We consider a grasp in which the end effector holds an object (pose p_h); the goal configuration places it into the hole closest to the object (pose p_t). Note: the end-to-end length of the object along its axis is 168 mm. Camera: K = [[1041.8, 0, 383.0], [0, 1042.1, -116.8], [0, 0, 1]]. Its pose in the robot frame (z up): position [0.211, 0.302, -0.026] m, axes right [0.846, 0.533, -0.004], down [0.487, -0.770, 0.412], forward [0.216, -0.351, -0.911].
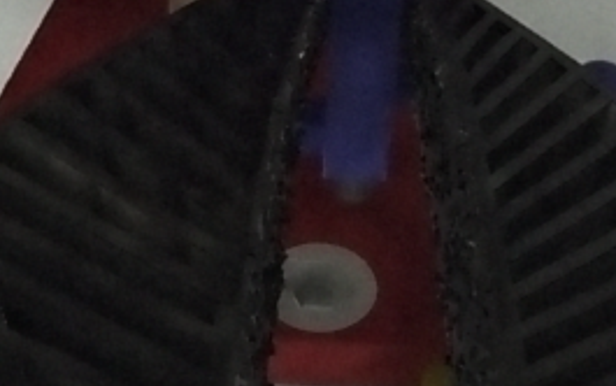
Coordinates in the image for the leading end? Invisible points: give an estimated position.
(352, 191)

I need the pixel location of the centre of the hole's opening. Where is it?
(319, 286)

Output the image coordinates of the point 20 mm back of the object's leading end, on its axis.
(359, 93)

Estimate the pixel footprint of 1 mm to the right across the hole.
7.7

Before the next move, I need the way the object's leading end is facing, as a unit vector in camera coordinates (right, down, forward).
[-0.06, 0.78, 0.62]

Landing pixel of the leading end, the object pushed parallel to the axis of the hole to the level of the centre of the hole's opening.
(347, 245)

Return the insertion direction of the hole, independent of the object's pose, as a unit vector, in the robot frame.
[0.46, -0.89, 0.00]

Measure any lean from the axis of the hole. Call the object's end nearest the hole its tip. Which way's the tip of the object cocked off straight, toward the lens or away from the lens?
Away

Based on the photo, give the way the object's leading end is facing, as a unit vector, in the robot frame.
[0.46, -0.85, -0.25]

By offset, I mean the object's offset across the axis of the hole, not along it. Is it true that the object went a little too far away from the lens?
Yes

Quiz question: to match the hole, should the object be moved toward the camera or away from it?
Toward it
